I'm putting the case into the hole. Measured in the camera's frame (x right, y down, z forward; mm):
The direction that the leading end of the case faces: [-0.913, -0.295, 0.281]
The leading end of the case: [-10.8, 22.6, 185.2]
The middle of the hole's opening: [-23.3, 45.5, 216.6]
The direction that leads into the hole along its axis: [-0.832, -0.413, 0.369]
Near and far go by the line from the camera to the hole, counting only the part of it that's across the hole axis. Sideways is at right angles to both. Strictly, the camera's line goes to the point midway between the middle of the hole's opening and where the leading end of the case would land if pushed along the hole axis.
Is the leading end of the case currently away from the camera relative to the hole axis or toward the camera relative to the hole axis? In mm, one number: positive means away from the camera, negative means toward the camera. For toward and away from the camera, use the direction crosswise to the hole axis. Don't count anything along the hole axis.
-33
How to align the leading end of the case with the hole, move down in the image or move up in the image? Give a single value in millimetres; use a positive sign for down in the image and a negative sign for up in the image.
20
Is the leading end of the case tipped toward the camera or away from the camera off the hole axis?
toward
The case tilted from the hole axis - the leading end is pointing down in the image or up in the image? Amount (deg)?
9 deg down
